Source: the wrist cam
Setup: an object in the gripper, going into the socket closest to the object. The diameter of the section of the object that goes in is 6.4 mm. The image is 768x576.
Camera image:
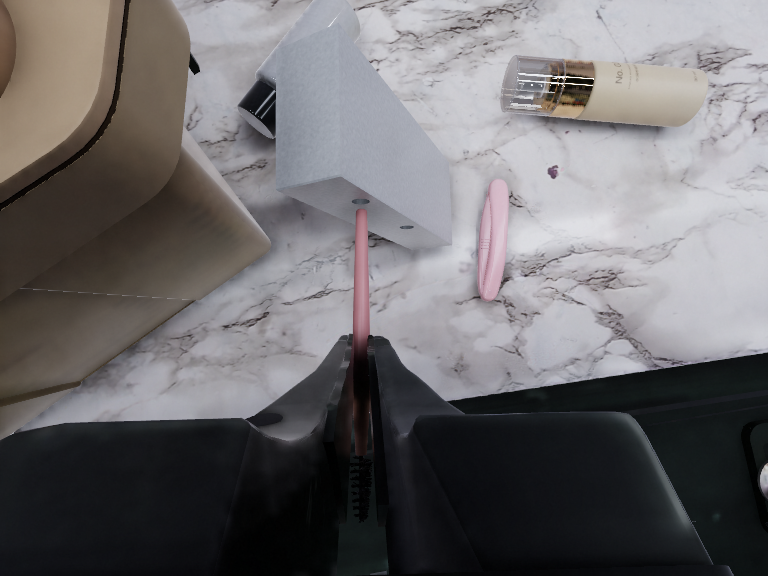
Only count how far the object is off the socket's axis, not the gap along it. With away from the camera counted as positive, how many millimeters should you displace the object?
-6 mm
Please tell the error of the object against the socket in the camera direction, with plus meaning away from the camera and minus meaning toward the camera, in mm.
+6 mm
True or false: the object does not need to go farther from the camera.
True
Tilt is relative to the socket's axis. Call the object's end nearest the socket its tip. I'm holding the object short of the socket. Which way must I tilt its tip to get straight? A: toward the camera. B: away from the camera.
A
